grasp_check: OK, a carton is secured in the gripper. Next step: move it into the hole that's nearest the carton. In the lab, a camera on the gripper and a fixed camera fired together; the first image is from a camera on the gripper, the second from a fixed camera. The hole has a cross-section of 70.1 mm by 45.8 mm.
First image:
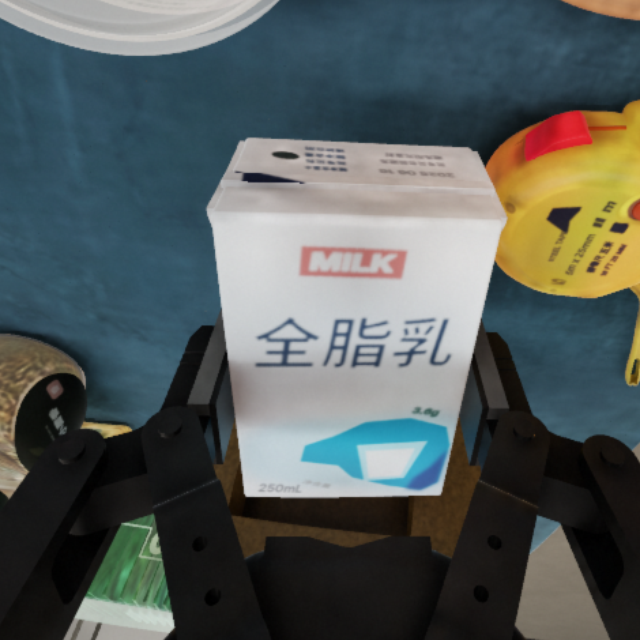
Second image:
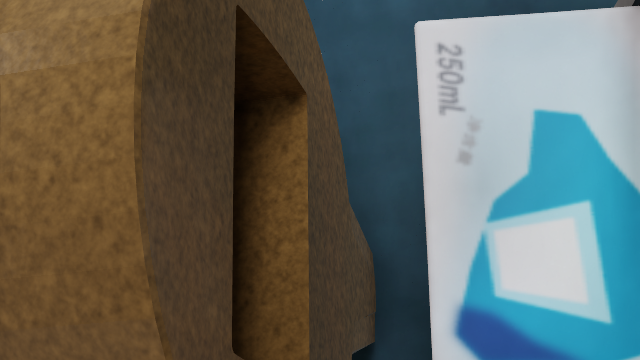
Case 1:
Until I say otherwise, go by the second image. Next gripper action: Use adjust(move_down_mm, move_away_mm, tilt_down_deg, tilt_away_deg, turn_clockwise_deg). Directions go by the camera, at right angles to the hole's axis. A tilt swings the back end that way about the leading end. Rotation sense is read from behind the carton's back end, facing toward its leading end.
adjust(-5.4, 6.2, -3, -10, 7)
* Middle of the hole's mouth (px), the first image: (328, 463)
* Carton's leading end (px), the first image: (345, 441)
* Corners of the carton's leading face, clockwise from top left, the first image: (263, 392), (428, 395), (442, 499), (243, 499)
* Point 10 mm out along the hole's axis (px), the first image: (328, 452)
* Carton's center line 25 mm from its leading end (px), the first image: (348, 394)
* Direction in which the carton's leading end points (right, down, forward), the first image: [-0.07, 0.85, 0.52]
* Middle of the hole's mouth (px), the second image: (274, 203)
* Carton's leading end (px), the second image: (424, 214)
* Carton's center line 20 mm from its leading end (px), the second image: (531, 209)
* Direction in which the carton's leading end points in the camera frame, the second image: [-0.99, 0.06, 0.09]
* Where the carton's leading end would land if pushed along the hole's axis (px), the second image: (267, 231)
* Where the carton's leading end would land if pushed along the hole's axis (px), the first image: (344, 476)
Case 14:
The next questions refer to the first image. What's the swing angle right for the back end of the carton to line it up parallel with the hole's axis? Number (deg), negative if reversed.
-1
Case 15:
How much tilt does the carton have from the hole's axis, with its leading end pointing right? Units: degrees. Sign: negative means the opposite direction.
-1
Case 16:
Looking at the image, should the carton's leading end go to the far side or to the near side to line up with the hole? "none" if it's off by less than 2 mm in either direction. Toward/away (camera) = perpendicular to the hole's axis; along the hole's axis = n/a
Far side
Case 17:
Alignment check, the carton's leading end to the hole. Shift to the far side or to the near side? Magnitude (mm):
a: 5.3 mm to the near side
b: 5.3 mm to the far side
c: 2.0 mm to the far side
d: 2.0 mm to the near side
b
